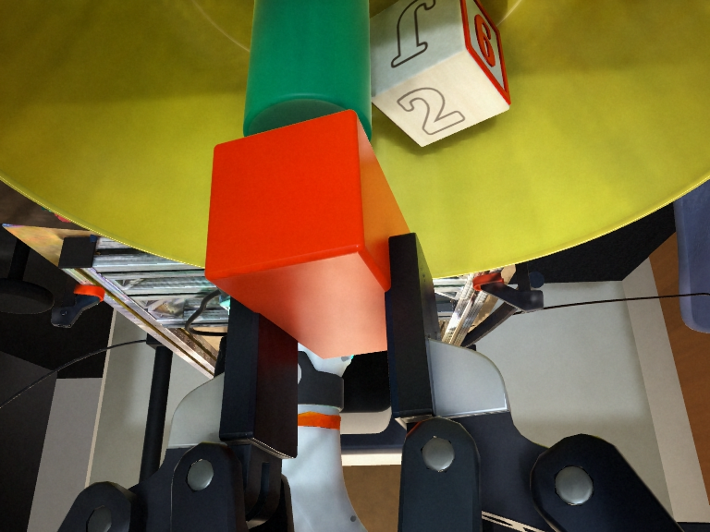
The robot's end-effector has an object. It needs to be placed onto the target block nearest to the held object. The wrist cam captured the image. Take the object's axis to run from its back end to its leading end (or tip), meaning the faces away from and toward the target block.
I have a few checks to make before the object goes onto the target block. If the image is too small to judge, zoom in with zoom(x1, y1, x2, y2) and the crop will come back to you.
zoom(130, 40, 500, 410)
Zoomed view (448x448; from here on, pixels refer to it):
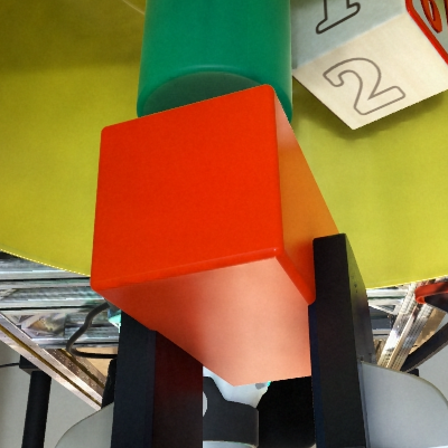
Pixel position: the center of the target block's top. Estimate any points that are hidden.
[215, 121]
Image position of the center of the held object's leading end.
[244, 194]
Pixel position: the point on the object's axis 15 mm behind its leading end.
[248, 263]
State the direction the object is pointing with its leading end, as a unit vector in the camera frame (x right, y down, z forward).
[-0.06, -0.91, 0.42]
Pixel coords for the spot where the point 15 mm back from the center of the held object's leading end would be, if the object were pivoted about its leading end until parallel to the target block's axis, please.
[244, 265]
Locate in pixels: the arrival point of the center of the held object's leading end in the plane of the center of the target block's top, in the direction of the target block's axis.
[244, 157]
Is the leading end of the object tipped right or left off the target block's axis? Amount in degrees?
2° left
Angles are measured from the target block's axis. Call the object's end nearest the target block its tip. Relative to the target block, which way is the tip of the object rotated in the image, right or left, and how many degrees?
Left, 2 degrees
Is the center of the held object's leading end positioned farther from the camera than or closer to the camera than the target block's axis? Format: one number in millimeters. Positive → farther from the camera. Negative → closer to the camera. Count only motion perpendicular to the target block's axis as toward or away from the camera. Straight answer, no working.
11.7
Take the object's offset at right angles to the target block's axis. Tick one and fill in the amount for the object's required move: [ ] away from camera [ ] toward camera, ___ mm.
Toward camera, 11.7 mm
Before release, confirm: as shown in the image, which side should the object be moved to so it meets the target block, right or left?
Left
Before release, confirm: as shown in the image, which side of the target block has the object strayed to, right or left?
Right
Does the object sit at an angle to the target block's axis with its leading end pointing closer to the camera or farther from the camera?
farther
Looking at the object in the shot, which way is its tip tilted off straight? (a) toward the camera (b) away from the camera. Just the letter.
b
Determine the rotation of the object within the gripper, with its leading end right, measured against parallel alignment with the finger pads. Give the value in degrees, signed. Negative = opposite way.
0
